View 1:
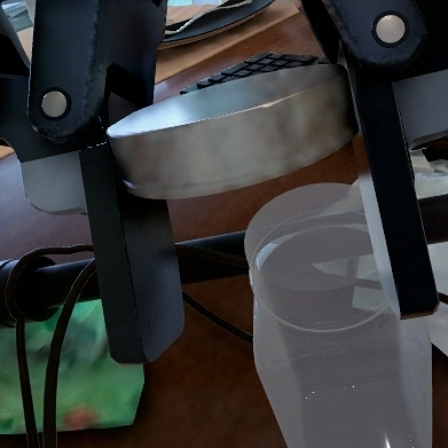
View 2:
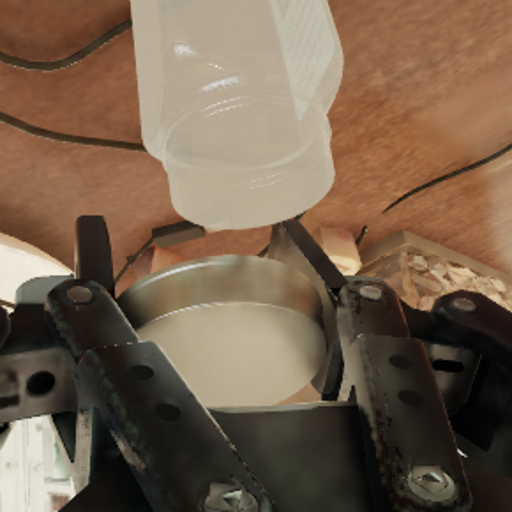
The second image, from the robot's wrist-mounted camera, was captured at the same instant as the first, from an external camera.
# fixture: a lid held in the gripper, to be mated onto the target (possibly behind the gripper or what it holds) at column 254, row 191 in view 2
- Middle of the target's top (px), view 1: (319, 229)
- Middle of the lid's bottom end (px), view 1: (243, 147)
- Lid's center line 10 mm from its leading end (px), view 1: (229, 96)
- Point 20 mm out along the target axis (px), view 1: (307, 158)
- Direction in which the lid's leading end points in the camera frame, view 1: [0.23, 0.92, 0.32]
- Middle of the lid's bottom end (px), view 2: (212, 325)
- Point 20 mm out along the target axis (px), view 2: (268, 275)
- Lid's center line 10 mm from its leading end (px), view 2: (218, 367)
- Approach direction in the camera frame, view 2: [-0.05, -0.87, 0.50]
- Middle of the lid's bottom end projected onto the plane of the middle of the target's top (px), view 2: (197, 203)
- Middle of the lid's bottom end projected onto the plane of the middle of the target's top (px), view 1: (270, 252)
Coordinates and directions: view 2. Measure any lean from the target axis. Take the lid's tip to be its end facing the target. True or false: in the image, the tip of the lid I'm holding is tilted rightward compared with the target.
False
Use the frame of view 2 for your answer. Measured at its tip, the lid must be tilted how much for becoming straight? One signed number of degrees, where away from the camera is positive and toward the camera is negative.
-15°
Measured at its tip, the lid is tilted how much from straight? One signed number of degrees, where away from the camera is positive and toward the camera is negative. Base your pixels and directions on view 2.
+15°
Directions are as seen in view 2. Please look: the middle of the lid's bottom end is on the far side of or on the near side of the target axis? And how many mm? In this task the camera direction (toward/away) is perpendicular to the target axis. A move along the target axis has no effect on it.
Far side, 1.5 mm
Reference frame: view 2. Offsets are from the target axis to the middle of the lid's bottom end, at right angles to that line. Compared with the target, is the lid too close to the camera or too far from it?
Too far
